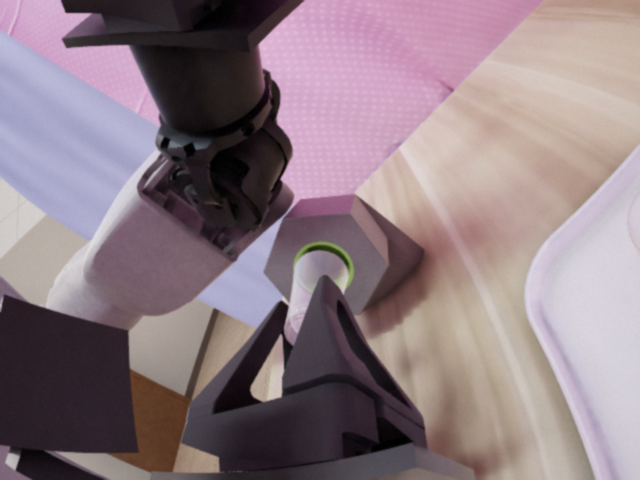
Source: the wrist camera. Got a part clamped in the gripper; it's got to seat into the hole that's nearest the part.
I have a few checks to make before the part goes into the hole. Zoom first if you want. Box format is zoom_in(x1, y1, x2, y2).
zoom_in(280, 220, 380, 320)
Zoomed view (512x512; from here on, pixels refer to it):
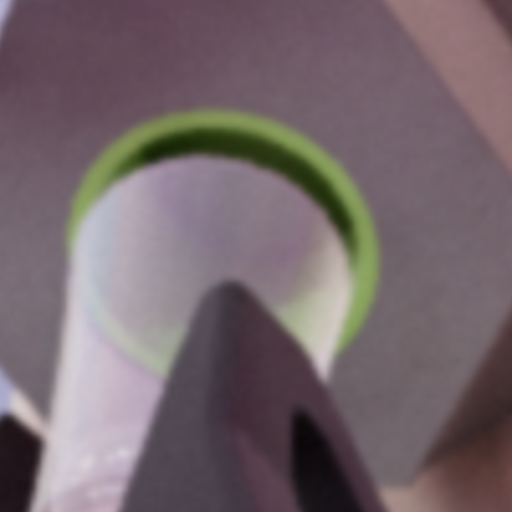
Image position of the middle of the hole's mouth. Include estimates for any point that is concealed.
[220, 256]
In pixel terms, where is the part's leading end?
[209, 280]
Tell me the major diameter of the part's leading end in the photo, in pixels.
282 px
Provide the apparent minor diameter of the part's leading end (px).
237 px
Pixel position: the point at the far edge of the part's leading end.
[170, 387]
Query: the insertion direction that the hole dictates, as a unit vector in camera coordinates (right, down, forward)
[0.17, -0.36, 0.92]
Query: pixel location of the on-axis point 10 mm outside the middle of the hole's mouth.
[207, 294]
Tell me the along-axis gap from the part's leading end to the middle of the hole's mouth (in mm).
7.5 mm
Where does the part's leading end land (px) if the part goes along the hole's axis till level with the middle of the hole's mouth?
[220, 252]
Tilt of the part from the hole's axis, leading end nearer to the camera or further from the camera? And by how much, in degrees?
nearer, 3°
